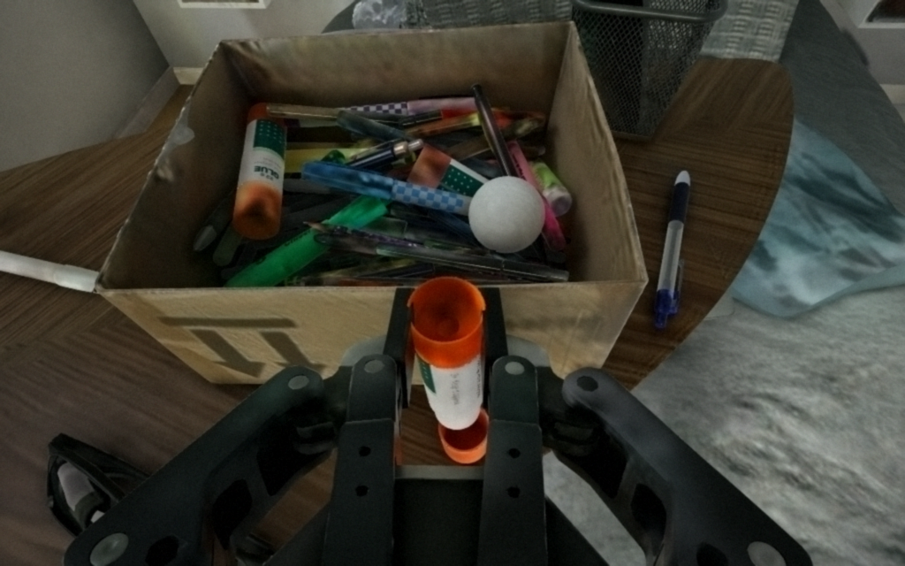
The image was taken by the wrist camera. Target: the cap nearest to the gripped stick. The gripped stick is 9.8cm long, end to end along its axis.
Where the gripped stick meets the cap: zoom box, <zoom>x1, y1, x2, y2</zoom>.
<zoom>380, 280, 550, 450</zoom>
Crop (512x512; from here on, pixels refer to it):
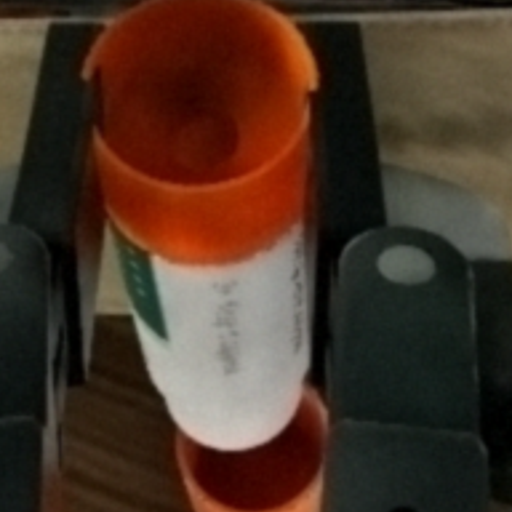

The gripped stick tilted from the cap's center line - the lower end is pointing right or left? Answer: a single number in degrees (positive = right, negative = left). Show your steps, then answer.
Lower end at [232, 379]
50 mm back along its center line: [218, 262]
If it were straight, that would be at [213, 257]
The difference has a component of 4.7 px right
At about 7.26 px/mm, that's 4.7 / 7.26 = 0.6 mm
Its rear end leans asin(0.6 / 50) = 1° that way, so its lower end points left
So: -1

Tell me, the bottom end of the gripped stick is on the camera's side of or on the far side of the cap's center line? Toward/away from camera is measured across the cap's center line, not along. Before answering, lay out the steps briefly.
Lower end at [232, 379], cap at [254, 437]
Gap along the axis ≈ 5.1 mm
Pushed straight in, it lands at [234, 390]
Its miss has a component of 50.2 px away from the camera
Scale that way ≈ 5.86 px/mm
Offset = 50.2 / 5.86 = 8.6 mm
So: Far side

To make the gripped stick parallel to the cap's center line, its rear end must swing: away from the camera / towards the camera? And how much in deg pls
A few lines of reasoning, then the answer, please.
Lower end at [232, 379]
50 mm back along its center line: [218, 262]
If it were straight, that would be at [213, 257]
The difference has a component of 5.6 px towards the camera
At about 6.74 px/mm, that's 5.6 / 6.74 = 0.8 mm
Its rear end leans asin(0.8 / 50) = 1° that way, so its lower end points away from the camera
So: Away, 1°

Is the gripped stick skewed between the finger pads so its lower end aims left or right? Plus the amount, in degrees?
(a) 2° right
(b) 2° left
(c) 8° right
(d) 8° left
a

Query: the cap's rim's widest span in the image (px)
145 px

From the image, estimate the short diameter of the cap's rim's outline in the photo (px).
141 px

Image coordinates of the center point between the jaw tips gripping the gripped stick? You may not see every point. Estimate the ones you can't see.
[204, 90]

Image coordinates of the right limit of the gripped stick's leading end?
[301, 369]

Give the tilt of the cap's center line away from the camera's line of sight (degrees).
17°

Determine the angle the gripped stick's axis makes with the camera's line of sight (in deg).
18°

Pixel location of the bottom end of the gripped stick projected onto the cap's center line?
[252, 428]
